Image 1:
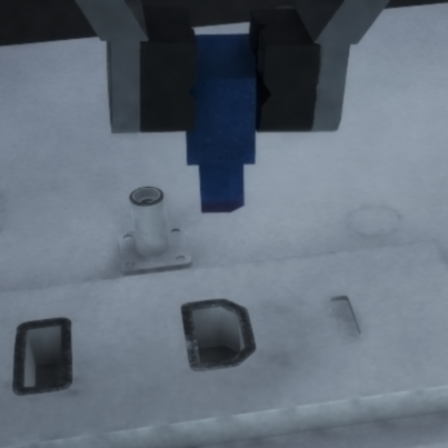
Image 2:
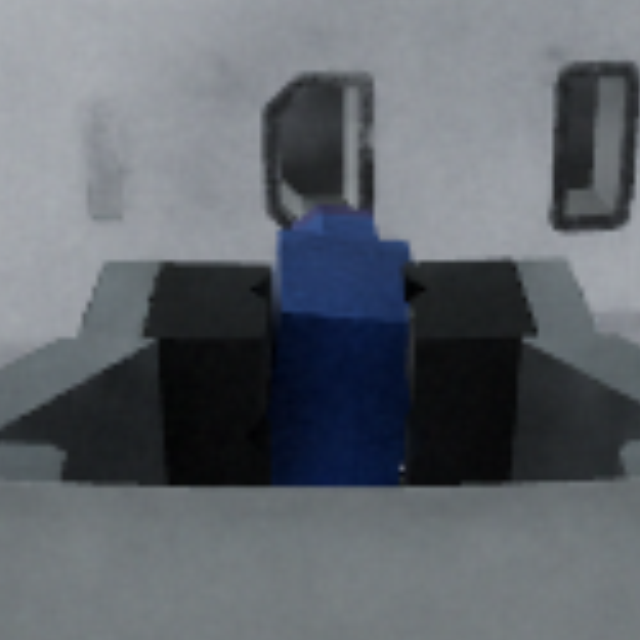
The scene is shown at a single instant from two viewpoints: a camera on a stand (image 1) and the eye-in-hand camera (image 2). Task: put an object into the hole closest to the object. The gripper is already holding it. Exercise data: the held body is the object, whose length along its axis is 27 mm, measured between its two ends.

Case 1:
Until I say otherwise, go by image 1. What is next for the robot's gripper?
Tilt the object's rear end 2.1° towards the camera, pivoting on its leading end. Shift the object 3 mm left and 2 mm towards the camera. Then guide it straight in.
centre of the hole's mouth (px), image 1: x=218, y=332
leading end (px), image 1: x=223, y=190
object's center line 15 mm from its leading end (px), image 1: x=220, y=119
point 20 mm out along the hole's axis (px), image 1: x=211, y=255
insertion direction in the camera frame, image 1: [0.03, 0.78, 0.63]
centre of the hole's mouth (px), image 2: x=319, y=159
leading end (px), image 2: x=321, y=283
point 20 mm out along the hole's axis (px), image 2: x=338, y=215
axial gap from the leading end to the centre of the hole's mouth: 34 mm
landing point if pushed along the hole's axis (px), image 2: x=292, y=176
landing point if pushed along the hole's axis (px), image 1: x=233, y=324
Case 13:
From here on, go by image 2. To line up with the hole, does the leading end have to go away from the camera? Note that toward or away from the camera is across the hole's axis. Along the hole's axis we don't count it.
no
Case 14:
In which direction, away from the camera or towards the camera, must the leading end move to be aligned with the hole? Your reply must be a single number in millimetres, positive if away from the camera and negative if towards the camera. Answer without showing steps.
-1
